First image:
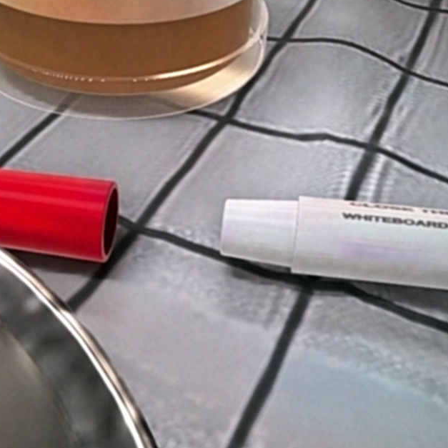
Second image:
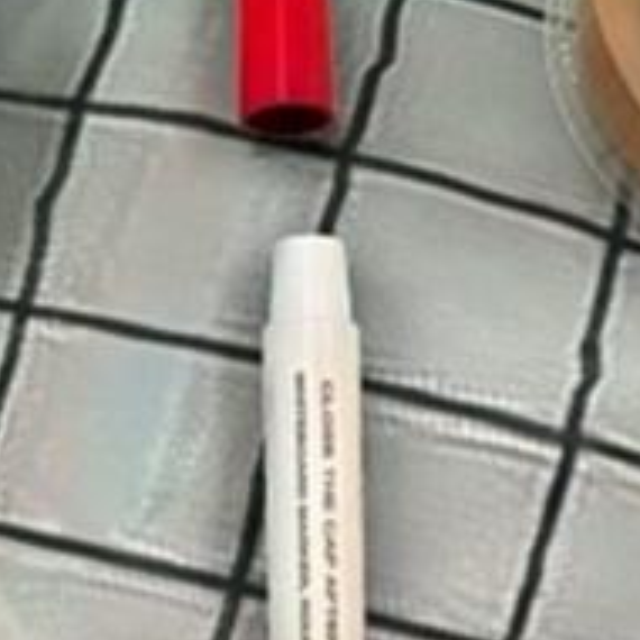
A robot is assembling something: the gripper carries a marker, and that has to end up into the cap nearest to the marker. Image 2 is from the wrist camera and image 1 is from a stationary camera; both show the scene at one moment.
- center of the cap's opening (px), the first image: [110, 221]
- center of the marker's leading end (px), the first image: [223, 226]
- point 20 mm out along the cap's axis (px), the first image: [212, 234]
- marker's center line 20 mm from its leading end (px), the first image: [325, 237]
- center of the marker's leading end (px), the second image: [308, 244]
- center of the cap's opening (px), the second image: [287, 120]
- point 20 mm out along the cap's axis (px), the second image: [291, 233]
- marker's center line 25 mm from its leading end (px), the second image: [312, 396]
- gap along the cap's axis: 21.9 mm
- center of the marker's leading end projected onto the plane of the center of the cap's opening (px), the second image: [304, 119]
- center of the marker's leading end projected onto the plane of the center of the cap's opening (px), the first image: [113, 212]
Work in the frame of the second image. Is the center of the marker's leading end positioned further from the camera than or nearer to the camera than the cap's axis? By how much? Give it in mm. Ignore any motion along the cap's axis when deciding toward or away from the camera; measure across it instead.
0.0 mm
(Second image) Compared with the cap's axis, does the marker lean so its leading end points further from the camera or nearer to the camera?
further
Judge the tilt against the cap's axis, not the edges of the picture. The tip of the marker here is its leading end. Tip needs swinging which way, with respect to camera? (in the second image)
Toward the camera.
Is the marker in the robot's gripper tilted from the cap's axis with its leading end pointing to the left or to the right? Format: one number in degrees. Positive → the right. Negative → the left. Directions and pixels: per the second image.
1
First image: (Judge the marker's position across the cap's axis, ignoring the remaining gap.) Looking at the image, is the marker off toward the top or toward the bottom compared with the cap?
It's off toward the top of the image.
